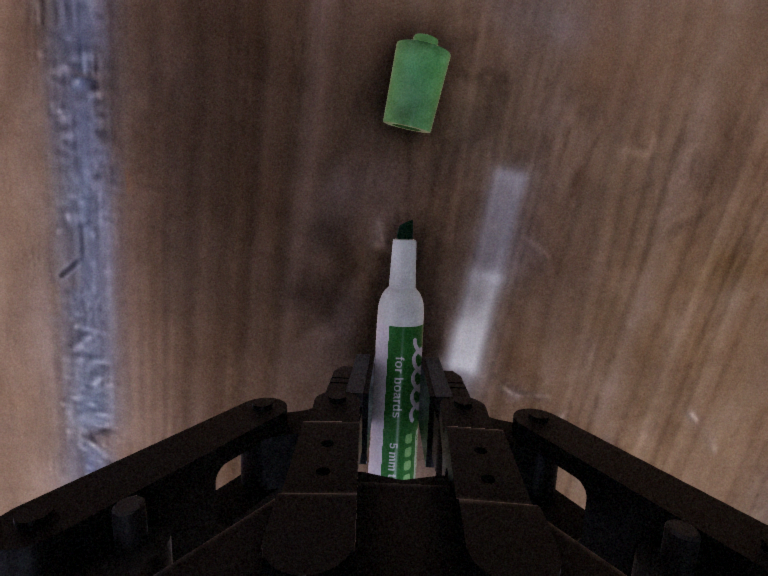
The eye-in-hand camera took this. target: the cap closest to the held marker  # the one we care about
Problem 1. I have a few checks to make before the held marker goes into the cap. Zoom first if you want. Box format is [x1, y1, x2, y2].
[300, 90, 570, 360]
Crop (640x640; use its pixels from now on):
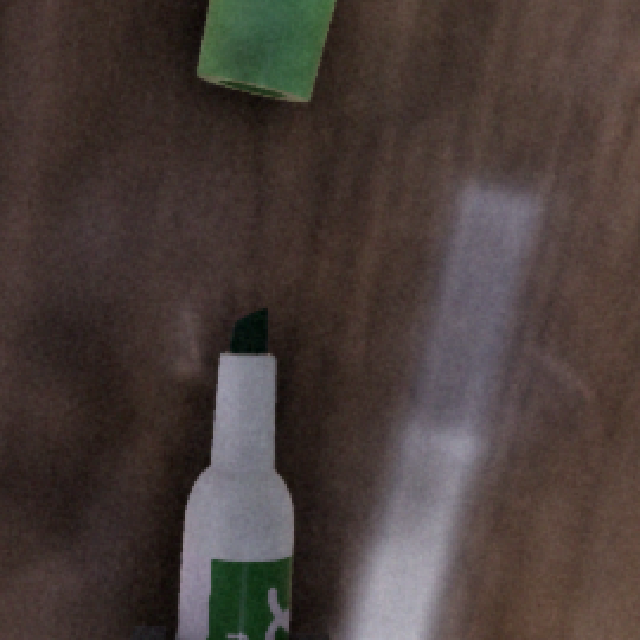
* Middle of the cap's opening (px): (252, 88)
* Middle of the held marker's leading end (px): (256, 307)
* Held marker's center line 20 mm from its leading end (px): (248, 447)
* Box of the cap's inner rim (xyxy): [218, 80, 287, 97]
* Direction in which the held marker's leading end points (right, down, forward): [0.05, -0.99, -0.15]
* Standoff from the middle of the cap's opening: 2.84 cm
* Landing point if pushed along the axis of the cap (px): (305, 99)
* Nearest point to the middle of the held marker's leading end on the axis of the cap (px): (207, 295)
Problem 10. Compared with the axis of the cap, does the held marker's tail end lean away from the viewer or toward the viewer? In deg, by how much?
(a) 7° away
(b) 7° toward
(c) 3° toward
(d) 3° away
b
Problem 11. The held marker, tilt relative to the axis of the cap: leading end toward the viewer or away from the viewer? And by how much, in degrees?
7° away
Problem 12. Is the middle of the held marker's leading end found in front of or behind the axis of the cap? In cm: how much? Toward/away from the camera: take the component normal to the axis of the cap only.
Hard to tell from this view: somewhere between 1.30 cm in front and 0.20 cm behind. A closer look or another angle would help.
